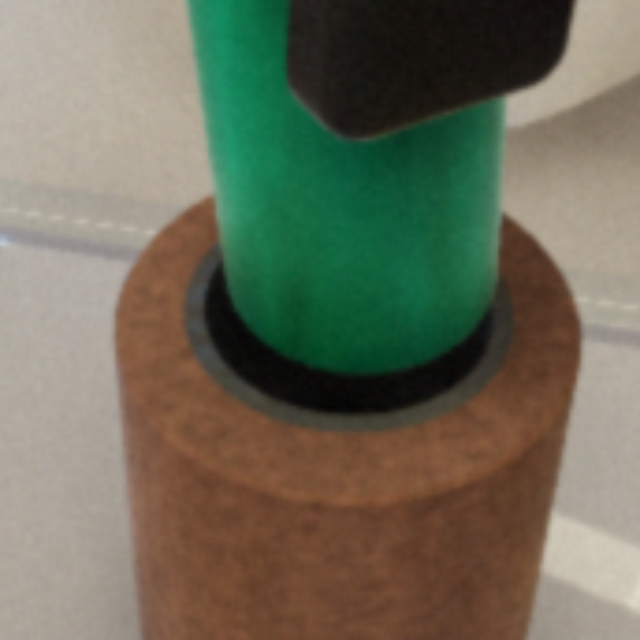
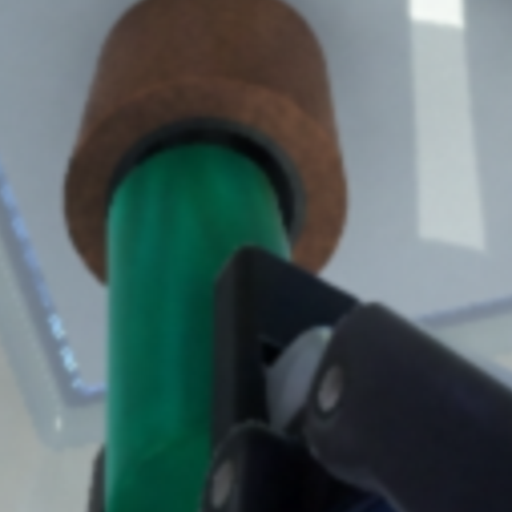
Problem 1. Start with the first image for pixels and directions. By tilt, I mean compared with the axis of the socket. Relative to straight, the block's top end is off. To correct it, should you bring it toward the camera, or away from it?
away

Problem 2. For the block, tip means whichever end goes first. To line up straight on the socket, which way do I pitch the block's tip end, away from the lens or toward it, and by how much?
Toward the lens, 5°

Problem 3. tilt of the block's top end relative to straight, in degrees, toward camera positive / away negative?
+5°

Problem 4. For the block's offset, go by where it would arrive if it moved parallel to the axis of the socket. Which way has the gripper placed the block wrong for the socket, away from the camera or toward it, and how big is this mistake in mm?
Away from the camera, 1.8 mm.

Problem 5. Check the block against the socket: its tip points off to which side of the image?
Right

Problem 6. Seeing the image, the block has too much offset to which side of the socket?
The right

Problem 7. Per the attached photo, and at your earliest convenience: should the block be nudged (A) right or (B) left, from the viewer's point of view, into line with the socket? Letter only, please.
B
